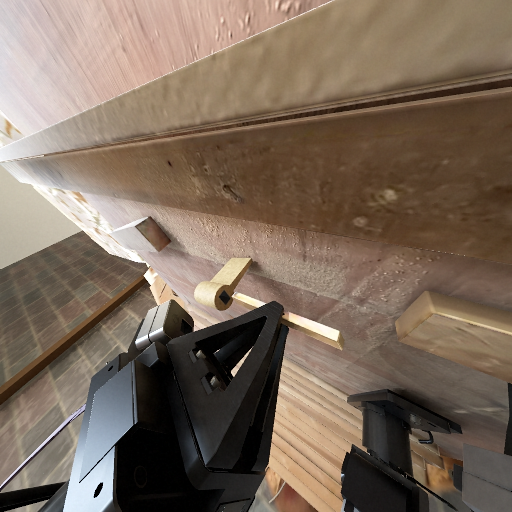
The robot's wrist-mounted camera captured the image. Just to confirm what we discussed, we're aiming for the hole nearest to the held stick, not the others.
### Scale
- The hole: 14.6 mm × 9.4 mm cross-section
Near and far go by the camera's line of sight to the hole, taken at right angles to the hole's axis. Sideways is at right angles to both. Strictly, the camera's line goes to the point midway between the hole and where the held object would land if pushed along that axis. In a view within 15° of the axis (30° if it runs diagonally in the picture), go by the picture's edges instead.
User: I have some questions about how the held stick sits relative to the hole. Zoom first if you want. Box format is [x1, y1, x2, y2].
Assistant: [190, 230, 290, 330]
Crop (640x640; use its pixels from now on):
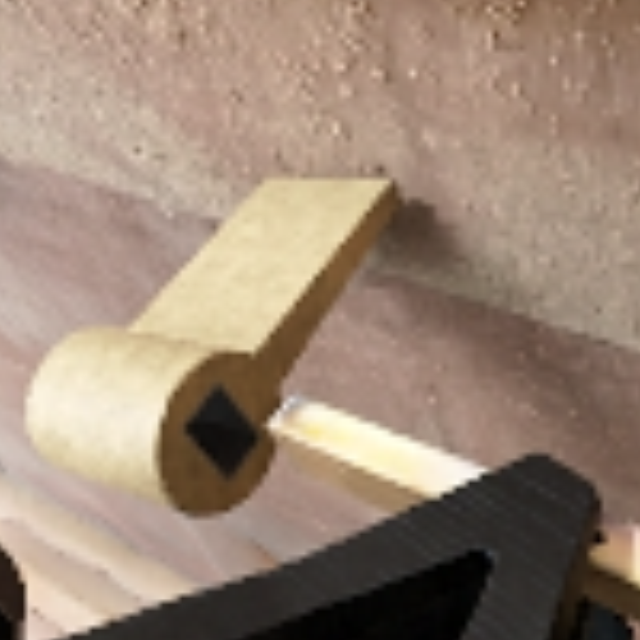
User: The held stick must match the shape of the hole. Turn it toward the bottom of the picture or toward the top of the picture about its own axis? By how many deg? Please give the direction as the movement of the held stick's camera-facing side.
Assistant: Hard to tell from this view: somewhere between 16° up and 12° down. I'd look again from closer, or from another side.
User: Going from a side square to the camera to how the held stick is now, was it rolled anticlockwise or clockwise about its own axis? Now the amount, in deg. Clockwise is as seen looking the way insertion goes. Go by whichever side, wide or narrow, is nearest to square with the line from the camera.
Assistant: Can't tell exactly from this view: somewhere between 40° clockwise and 12° clockwise. I'd look again from closer, or from another side.
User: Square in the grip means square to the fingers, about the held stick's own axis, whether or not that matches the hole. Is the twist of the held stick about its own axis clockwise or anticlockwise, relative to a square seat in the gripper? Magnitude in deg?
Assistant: Can't tell exactly from this view: probably between 24° clockwise and 5° anticlockwise. A closer look or another angle would help.
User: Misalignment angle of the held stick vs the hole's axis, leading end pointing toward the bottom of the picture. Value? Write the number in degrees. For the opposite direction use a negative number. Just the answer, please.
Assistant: -6
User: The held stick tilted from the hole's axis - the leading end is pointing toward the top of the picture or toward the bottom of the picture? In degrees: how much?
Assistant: up, 6°
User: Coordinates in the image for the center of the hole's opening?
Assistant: (223,432)
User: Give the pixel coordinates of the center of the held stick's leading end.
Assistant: (292,431)
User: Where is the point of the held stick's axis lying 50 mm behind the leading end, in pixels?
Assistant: (543,535)
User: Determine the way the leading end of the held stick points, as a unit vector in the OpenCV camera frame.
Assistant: [-0.75, -0.09, 0.65]
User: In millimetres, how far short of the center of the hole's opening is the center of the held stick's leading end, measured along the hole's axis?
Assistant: 14.1 mm
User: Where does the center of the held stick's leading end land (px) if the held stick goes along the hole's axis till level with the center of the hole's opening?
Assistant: (236,417)
